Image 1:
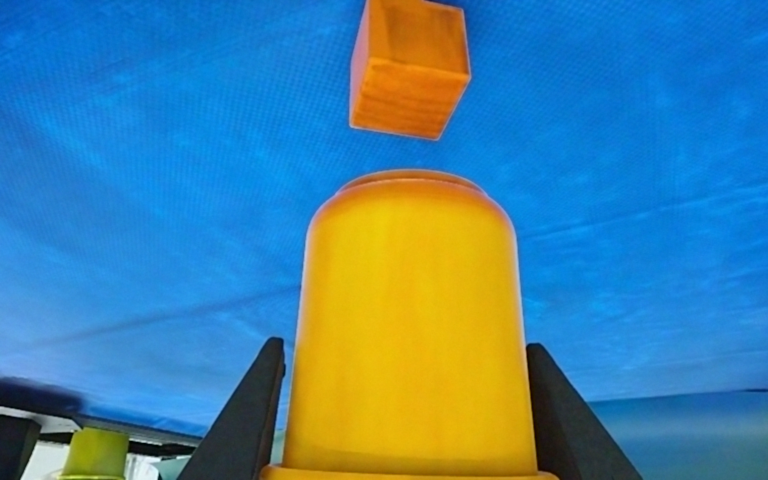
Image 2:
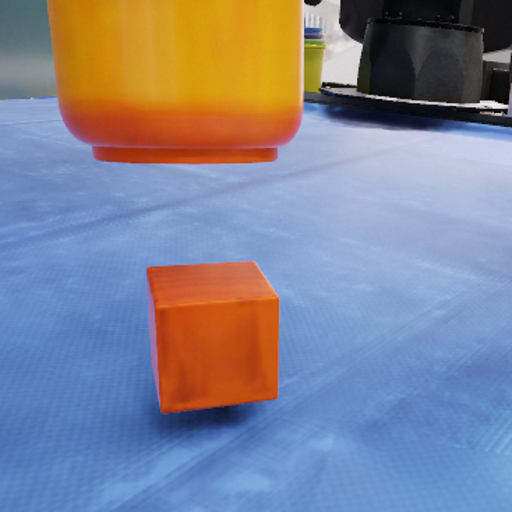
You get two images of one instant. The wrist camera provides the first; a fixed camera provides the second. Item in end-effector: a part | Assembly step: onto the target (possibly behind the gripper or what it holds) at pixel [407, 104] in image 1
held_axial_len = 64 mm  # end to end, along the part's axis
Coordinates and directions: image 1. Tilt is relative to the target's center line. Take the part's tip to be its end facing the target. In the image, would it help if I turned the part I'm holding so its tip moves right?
No
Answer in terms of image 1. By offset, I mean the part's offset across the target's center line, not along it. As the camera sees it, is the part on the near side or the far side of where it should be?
the far side
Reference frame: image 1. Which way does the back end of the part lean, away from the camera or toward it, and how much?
Away from the camera, 7.2 degrees.
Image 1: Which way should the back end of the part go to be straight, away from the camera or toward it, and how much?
Toward the camera, 7.2 degrees.
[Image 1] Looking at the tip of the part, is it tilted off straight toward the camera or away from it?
Toward
